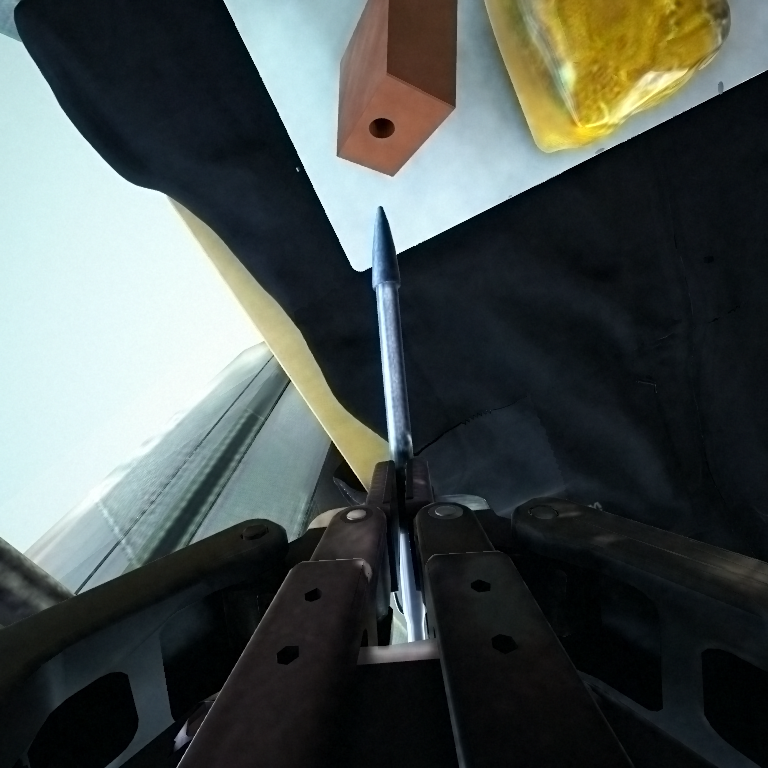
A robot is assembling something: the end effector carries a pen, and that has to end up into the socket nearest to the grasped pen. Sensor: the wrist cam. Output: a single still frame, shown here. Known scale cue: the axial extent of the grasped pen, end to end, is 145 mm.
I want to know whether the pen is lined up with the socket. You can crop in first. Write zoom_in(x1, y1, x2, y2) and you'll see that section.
zoom_in(250, 90, 520, 360)
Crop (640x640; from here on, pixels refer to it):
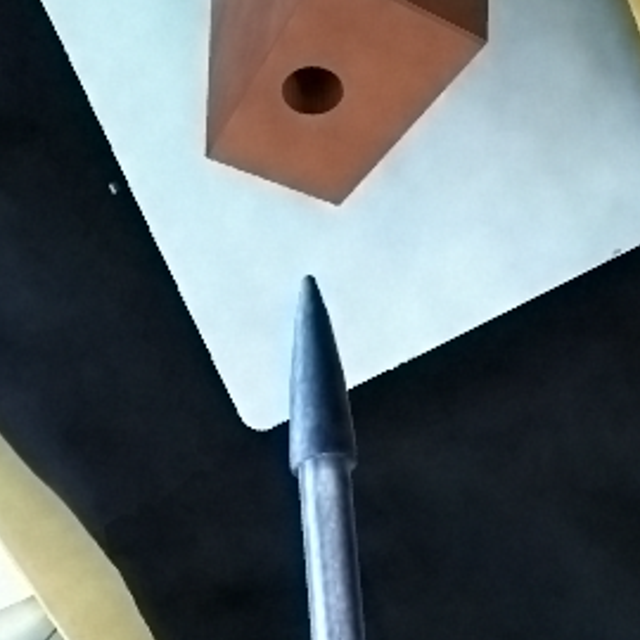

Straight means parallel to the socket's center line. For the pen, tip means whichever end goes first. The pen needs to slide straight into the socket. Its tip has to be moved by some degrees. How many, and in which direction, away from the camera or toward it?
4.3 degrees, toward the camera.

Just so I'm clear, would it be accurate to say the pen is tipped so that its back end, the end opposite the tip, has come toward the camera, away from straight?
Yes

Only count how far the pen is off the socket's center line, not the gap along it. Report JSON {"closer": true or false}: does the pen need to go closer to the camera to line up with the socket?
{"closer": true}

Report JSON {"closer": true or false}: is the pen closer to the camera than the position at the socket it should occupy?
{"closer": false}

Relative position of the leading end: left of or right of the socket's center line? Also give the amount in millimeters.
Right, 0.3 mm

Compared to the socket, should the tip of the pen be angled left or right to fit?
Right.

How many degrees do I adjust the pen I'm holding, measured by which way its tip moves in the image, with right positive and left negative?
6.1°
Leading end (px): (308, 279)
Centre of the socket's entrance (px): (312, 91)
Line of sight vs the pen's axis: 56.5°
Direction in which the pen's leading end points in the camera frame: [-0.08, -0.99, 0.14]
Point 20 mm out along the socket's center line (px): (308, 224)
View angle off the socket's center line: 51.5°

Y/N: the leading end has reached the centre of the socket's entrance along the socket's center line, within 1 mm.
No
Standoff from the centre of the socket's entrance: 25.0 mm
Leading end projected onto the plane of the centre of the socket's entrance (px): (313, 119)
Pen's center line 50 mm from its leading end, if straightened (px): (298, 610)
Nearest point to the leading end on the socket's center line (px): (307, 258)
